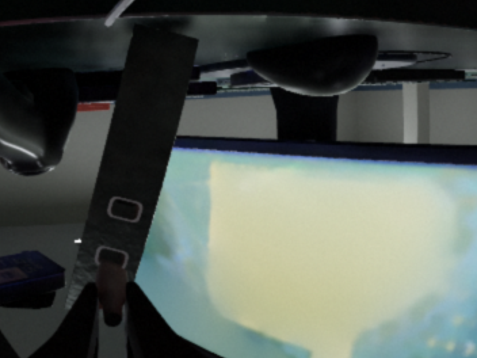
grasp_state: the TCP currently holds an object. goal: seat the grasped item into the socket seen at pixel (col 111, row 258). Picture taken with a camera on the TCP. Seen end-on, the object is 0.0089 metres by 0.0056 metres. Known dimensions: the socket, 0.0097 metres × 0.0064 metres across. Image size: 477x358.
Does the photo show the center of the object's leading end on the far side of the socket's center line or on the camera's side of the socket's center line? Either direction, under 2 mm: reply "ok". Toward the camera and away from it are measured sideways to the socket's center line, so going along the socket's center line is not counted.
Camera's side
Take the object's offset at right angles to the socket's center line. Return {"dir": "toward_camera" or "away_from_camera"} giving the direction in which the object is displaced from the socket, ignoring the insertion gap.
{"dir": "toward_camera"}
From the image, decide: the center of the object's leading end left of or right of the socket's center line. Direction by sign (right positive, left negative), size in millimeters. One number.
0
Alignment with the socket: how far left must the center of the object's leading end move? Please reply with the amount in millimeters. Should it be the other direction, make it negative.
0
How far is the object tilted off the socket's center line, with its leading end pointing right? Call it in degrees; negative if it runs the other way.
-5
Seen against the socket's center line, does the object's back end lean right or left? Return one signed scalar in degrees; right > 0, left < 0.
5
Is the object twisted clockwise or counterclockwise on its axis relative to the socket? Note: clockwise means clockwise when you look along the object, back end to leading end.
Clockwise
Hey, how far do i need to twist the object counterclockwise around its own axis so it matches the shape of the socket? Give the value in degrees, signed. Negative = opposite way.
9
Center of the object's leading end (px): (111, 263)
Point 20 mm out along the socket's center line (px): (106, 281)
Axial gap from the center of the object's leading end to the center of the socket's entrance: 22 mm
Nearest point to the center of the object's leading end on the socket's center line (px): (105, 285)
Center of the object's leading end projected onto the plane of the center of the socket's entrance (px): (115, 239)
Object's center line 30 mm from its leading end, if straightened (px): (101, 312)
